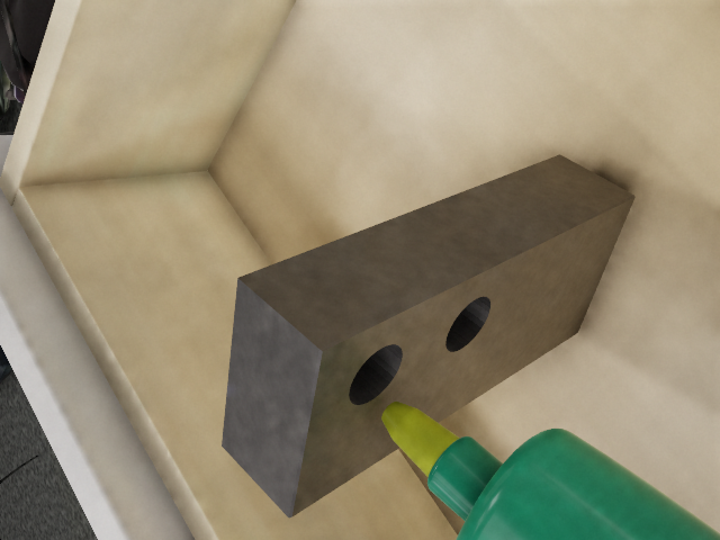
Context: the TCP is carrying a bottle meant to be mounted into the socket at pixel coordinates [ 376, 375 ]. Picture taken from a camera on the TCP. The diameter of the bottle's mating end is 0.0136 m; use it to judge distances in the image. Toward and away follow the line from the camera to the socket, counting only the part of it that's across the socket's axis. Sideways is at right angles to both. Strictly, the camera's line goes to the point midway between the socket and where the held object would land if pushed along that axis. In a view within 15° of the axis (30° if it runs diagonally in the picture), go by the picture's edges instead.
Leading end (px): (389, 410)
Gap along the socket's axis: 2 mm
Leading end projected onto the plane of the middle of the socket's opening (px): (381, 403)

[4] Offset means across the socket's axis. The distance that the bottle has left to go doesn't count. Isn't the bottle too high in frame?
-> No

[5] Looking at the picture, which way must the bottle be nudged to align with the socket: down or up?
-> Up

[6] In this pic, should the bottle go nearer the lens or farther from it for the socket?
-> Nearer

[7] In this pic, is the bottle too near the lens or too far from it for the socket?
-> Too far

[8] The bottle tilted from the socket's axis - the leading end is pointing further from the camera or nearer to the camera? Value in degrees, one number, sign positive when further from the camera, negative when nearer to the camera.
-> -3

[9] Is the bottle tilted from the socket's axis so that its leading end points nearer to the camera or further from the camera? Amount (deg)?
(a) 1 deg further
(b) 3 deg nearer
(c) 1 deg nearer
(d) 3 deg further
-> b
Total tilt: 3 deg
